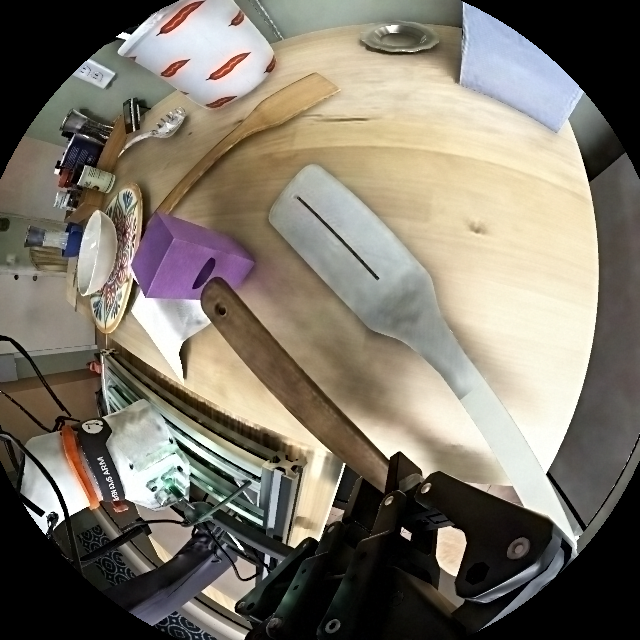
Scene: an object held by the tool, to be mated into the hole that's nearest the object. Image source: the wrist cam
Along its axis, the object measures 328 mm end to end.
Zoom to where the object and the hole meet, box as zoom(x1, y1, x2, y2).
zoom(170, 200, 350, 380)
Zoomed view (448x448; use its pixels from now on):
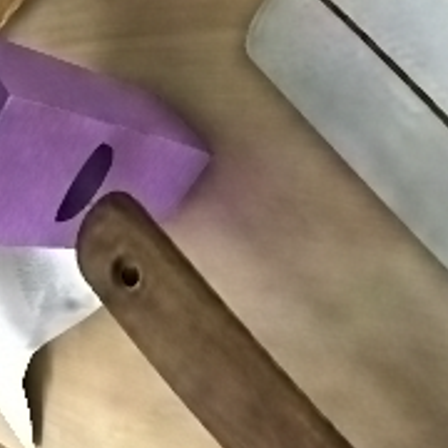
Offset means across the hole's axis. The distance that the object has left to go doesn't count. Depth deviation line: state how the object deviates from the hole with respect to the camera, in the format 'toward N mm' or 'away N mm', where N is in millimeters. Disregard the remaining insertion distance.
toward 4 mm
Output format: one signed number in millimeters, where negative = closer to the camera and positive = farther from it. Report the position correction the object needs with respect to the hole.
4
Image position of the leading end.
(97, 217)
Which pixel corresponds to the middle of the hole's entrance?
(86, 184)
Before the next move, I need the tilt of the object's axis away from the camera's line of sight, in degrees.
53.5°
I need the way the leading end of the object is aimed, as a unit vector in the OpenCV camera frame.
[-0.69, -0.68, 0.22]
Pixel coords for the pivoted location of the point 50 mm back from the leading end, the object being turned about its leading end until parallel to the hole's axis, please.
(200, 347)
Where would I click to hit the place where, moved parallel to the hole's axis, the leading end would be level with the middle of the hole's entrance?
(72, 184)
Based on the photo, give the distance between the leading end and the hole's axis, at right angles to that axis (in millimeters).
5 mm
